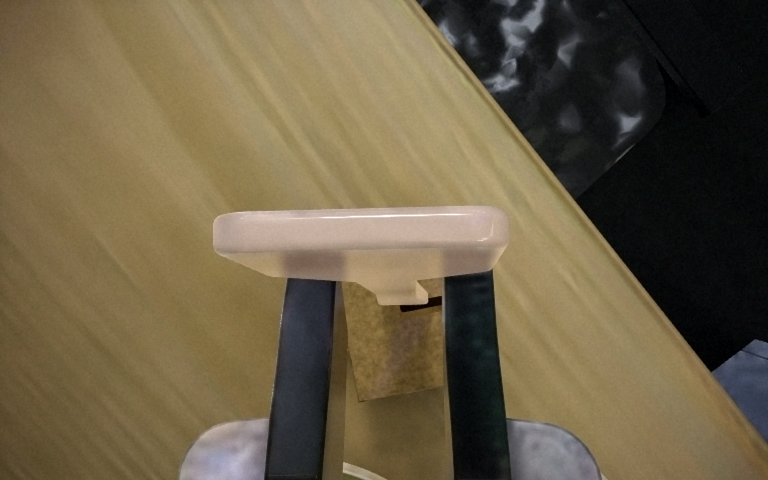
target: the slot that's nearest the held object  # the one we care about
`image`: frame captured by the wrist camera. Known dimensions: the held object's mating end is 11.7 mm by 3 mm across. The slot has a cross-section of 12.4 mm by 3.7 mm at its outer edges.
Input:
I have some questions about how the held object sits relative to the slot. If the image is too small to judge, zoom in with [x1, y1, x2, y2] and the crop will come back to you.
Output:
[330, 220, 490, 380]
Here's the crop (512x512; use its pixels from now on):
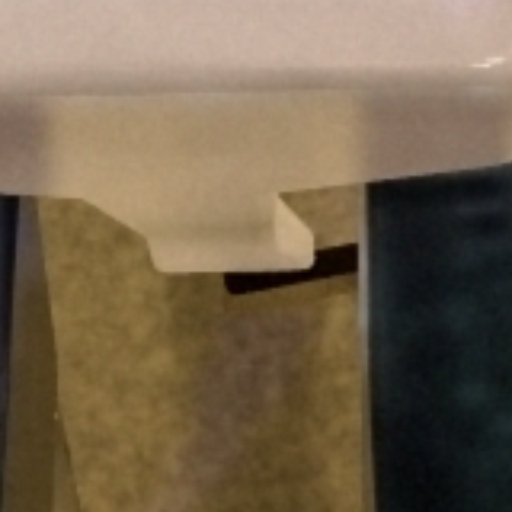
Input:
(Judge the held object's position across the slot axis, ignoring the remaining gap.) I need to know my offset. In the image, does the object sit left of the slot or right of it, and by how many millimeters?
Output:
Left of it, 5.1 mm
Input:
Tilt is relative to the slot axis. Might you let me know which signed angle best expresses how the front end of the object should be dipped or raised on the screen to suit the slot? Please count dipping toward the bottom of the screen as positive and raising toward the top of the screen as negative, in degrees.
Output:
-6°
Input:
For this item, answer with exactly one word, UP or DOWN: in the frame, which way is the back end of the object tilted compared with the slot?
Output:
UP
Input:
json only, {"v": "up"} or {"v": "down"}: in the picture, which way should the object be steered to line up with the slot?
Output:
{"v": "down"}
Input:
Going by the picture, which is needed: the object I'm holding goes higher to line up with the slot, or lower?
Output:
lower
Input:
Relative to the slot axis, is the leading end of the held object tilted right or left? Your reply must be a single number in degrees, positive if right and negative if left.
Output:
1
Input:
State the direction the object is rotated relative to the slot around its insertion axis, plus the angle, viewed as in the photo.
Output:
clockwise, 10°
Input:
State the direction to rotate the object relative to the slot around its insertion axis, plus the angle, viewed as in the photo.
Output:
counterclockwise, 10°
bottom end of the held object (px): [233, 251]
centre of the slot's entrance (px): [301, 277]
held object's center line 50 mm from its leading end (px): [214, 221]
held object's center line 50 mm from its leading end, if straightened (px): [228, 317]
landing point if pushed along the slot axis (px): [234, 247]
